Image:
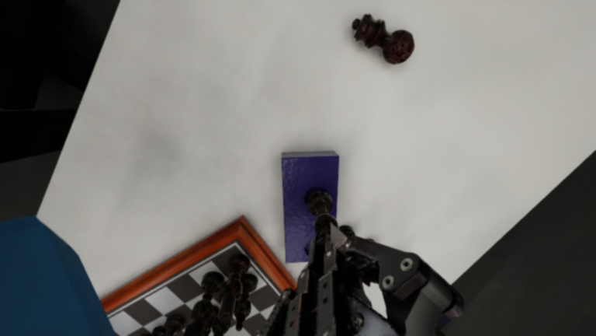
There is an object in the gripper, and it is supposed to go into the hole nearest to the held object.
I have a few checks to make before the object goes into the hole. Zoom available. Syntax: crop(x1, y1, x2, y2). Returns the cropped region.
crop(270, 150, 370, 250)
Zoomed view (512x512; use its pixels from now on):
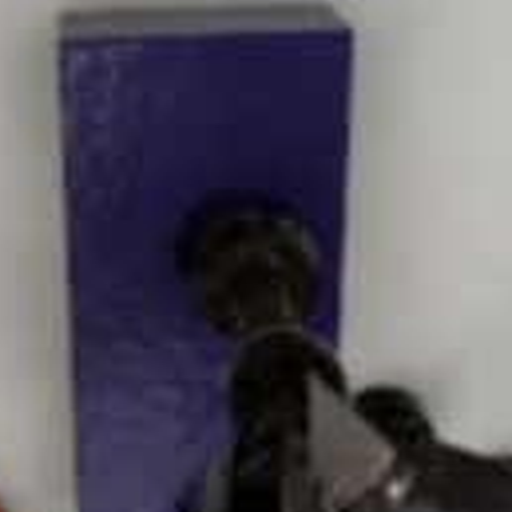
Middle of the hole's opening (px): (238, 247)
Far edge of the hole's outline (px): (257, 301)
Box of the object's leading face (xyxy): [187, 208, 315, 319]
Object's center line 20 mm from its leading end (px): (263, 314)
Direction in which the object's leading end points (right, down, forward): [-0.03, -0.37, 0.93]
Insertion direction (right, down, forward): [-0.07, -0.30, 0.95]
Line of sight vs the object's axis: 32 degrees
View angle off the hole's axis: 28 degrees
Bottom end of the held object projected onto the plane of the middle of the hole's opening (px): (245, 249)
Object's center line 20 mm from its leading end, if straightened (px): (266, 308)
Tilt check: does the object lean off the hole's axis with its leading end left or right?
Right
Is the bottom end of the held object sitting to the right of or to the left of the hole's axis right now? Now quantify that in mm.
1.5 mm right
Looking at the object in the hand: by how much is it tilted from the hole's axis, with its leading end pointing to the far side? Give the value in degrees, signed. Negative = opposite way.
-3
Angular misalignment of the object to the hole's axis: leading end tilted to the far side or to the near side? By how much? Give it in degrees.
3 degrees to the near side
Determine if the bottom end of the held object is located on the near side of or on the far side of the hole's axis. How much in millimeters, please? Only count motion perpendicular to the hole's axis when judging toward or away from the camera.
1.2 mm to the far side
